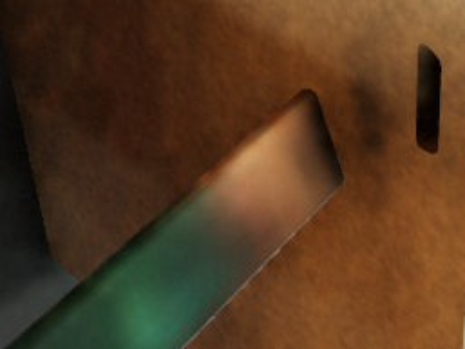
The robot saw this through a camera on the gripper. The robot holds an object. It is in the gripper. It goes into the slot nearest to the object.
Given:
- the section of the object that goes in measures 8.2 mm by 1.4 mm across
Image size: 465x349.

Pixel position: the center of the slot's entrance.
[428, 101]

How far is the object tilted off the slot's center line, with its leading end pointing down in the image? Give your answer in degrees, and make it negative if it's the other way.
-8.7

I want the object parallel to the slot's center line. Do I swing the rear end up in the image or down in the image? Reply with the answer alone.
Up

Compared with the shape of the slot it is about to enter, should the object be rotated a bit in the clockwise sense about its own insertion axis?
Yes

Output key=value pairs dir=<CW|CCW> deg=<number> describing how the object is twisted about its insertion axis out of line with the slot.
dir=CCW deg=22.0

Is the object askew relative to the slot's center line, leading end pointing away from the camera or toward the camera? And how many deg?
Away, 12.5°

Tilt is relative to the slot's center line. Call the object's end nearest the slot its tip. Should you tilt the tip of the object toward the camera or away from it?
toward

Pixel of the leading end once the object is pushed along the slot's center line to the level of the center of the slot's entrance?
[355, 116]

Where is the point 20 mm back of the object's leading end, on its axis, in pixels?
[160, 298]

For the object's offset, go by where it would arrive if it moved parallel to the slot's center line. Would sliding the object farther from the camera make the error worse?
Yes

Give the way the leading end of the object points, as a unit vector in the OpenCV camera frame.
[0.47, -0.51, 0.72]

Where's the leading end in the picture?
[328, 133]
